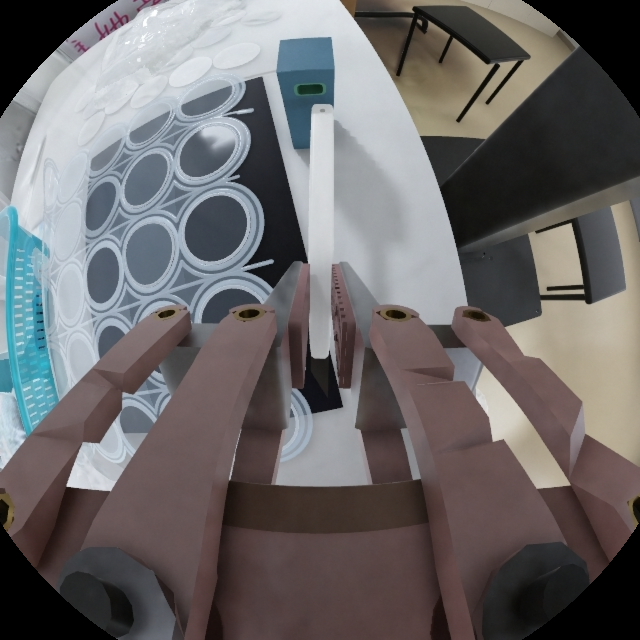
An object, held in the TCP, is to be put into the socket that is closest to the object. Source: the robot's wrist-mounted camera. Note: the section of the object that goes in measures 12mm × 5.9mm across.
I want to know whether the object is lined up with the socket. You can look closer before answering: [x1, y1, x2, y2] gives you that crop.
[280, 60, 380, 160]
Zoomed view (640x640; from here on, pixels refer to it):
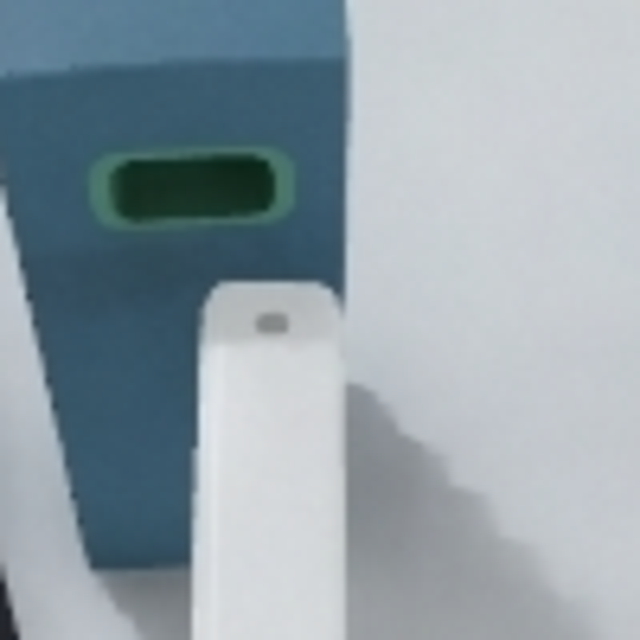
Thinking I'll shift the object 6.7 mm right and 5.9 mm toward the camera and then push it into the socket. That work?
No. That move goes the wrong way. Swing the object's rear end 2.0 degrees right, pivoting on its leading end. Move the object 6.7 mm left and 5.9 mm toward the camera. Then slide it straight in.
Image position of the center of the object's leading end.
[272, 292]
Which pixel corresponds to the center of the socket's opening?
[192, 188]
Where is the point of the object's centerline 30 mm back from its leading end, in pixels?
[270, 538]
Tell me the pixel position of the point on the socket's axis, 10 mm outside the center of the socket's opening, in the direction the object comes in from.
[193, 259]
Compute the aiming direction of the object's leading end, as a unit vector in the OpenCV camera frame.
[0.01, -1.00, -0.03]
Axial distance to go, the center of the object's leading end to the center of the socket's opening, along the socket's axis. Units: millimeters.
9.1 mm
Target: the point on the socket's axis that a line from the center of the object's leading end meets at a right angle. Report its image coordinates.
[193, 252]
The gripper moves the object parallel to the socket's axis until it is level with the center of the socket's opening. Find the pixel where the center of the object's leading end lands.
[269, 228]
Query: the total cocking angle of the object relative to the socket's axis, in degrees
2.5 degrees
